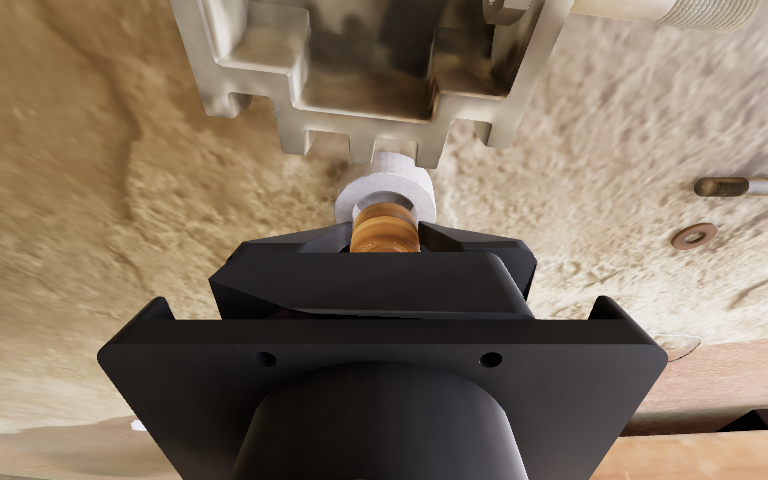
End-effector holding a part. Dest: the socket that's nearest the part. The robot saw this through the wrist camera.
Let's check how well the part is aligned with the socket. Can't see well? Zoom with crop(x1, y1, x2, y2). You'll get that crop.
crop(330, 150, 450, 270)
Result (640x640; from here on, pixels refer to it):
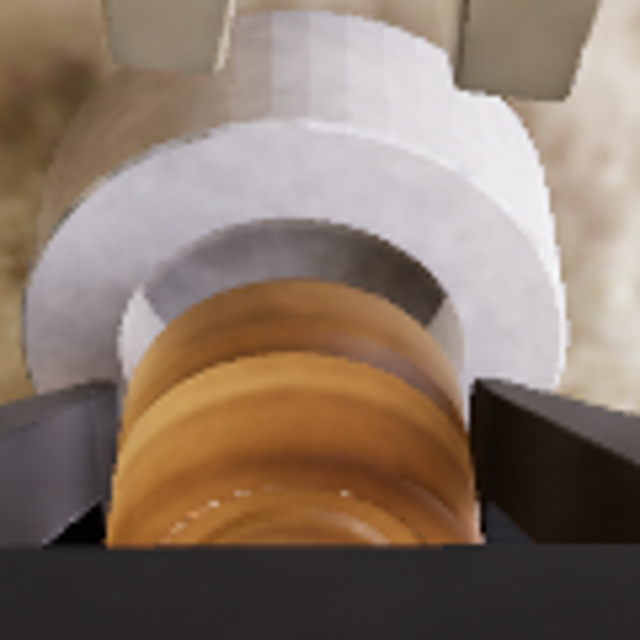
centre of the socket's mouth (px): x=292, y=357
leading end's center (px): x=293, y=412
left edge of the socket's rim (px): x=120, y=353
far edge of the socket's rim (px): x=288, y=478
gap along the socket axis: 6 mm
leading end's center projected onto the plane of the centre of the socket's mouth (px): x=295, y=372
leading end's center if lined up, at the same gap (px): x=290, y=397
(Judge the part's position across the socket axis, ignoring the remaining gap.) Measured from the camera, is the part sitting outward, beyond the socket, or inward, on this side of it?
Outward
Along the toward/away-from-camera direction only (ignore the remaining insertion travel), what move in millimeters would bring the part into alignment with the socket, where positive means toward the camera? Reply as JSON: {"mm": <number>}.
{"mm": 2}
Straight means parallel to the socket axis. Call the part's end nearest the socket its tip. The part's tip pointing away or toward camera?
away
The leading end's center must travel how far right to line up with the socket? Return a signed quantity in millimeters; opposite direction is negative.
0
